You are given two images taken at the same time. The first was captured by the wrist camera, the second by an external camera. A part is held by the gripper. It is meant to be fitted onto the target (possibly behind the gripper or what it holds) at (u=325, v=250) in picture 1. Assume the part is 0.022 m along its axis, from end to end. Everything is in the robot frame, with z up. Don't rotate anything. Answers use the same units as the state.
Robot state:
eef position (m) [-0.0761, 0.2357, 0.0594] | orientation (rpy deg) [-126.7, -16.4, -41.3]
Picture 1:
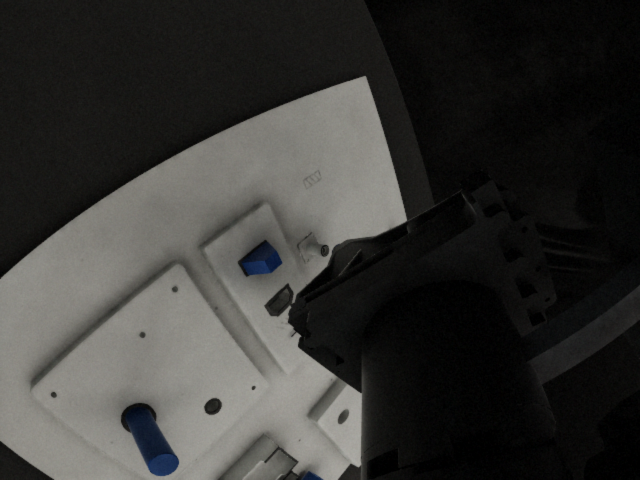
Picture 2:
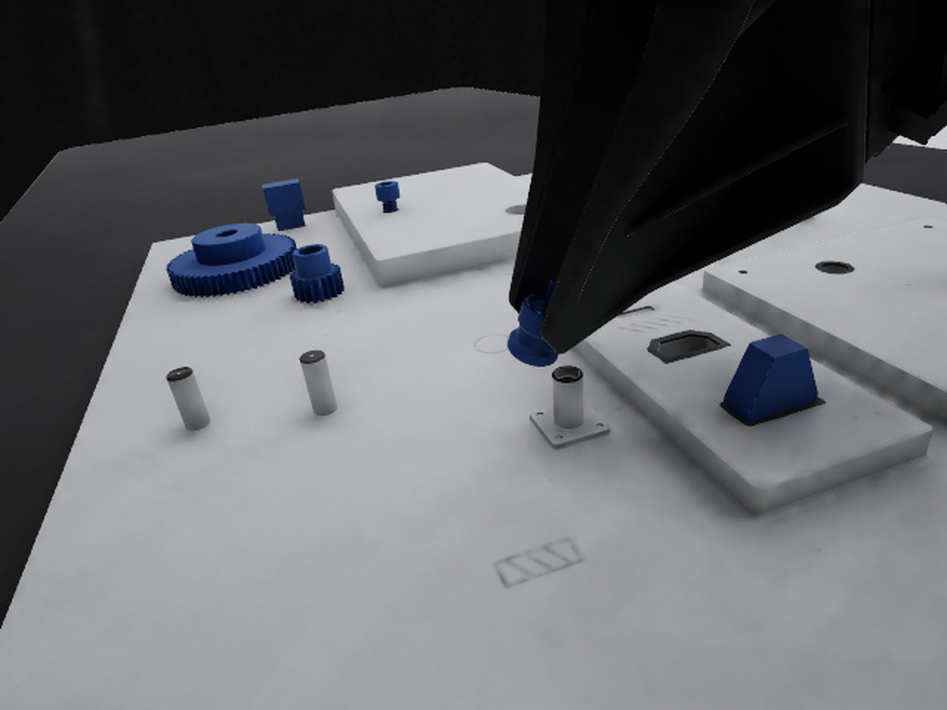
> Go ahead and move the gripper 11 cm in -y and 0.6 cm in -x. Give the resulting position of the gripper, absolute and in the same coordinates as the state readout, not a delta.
[-0.0821, 0.1257, 0.0594]
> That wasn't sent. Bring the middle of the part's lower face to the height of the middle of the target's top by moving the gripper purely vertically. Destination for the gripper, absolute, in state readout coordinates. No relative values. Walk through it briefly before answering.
Now at [-0.0761, 0.2357, 0.0594]
Move by [0.0000, 0.0000, -0.0054]
x: -0.0761 + 0.0000 = -0.0761
y: 0.2357 + 0.0000 = 0.2357
z: 0.0594 - 0.0054 = 0.0540
=> [-0.0761, 0.2357, 0.0540]
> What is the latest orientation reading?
[-126.7, -16.4, -41.3]
